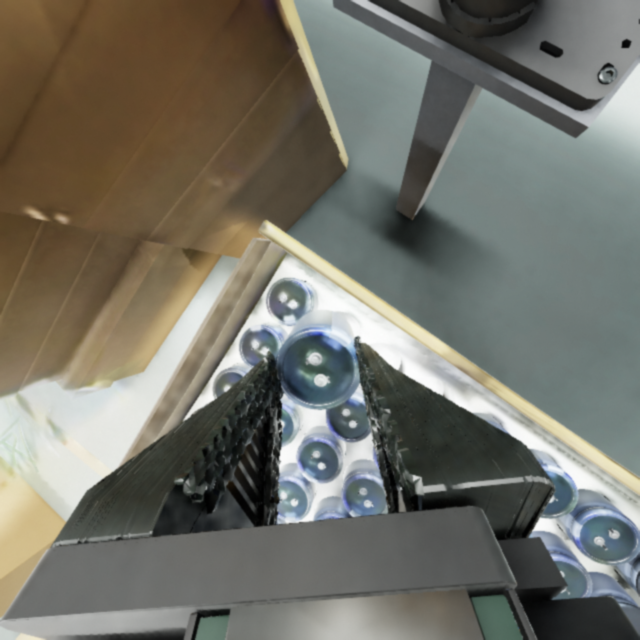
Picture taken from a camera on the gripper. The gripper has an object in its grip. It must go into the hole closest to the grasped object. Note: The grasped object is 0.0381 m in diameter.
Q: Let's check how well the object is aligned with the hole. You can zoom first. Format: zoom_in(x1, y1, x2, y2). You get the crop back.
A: zoom_in(250, 250, 390, 390)
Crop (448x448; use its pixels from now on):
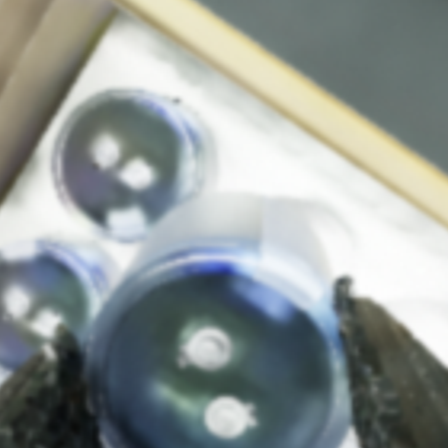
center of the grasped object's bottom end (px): (233, 287)
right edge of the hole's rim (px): (357, 272)
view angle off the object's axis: 16 degrees
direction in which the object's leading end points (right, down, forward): [0.05, -0.19, 0.98]
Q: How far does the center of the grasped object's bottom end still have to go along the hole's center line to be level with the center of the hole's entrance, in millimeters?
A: Can't tell exactly from nearly end-on: probably 57 to 80 mm. A look from the side would settle it.
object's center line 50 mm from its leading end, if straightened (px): (167, 333)
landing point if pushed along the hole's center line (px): (275, 258)
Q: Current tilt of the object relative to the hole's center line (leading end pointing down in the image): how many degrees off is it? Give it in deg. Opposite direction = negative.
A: -8
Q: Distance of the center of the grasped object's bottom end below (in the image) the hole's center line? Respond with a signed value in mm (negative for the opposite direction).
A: -3
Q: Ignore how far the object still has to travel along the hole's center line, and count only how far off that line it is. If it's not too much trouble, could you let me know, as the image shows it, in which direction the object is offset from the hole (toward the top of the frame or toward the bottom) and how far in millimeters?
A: Toward the top of the frame, 3 mm
